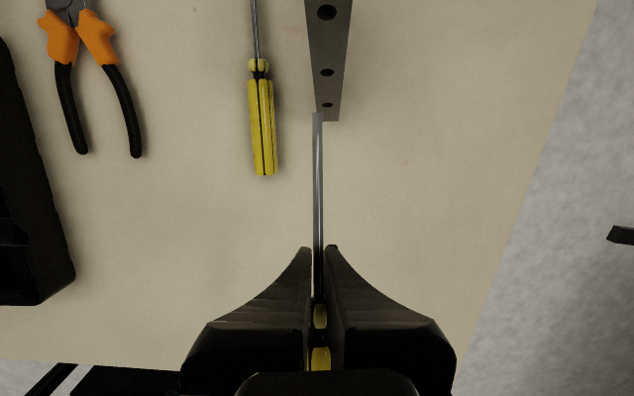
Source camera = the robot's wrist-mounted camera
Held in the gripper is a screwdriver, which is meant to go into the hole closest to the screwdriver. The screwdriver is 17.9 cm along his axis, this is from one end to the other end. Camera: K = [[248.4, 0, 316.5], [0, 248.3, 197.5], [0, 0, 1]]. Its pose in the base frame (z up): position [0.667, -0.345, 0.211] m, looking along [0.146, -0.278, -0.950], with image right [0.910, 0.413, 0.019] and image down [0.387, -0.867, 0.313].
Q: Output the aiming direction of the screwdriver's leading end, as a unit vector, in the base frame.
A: [-0.39, 0.85, -0.35]

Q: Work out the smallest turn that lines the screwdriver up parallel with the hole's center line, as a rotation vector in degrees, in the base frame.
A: [-1, 0, 0]

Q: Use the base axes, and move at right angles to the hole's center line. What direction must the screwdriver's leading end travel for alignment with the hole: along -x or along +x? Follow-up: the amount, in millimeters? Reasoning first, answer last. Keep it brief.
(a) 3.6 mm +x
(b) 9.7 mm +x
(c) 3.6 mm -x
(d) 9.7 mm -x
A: Move right ≈ 5.1 mm, along [0.90, 0.43, 0.04]
Move farther from the camera ≈ -5.1 mm, along [0.19, -0.32, -0.93]
x: 5.1 × 0.9 + -5.1 × 0.19 = 3.6 mm
=> a

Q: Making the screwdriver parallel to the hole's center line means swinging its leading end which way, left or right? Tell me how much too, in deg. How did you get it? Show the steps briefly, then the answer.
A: Leading end at (317, 112)
50 mm back along its center line: (318, 214)
If it were straight, that would be at (318, 214)
The difference has a component of 0.5 px left
At about 2.07 px/mm, that's 0.5 / 2.07 = 0.2 mm
Its back end leans asin(0.2 / 50) = 0° that way
=> 0°

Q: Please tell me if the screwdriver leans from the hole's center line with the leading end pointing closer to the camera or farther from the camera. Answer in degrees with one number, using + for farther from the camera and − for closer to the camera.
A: -1

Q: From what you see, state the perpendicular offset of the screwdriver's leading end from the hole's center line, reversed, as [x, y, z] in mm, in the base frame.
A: [3.6, 3.8, 4.9]

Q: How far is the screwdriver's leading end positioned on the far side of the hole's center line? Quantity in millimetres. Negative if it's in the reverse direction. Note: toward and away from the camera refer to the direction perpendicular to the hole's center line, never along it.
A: 5.1
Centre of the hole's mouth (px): (327, 72)
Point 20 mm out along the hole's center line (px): (327, 113)
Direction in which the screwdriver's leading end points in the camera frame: [-0.01, -1.00, 0.04]

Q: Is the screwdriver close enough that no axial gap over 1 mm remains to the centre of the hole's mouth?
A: No
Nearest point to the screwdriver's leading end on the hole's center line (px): (327, 108)
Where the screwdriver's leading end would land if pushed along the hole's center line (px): (316, 78)
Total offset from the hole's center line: 7.2 mm
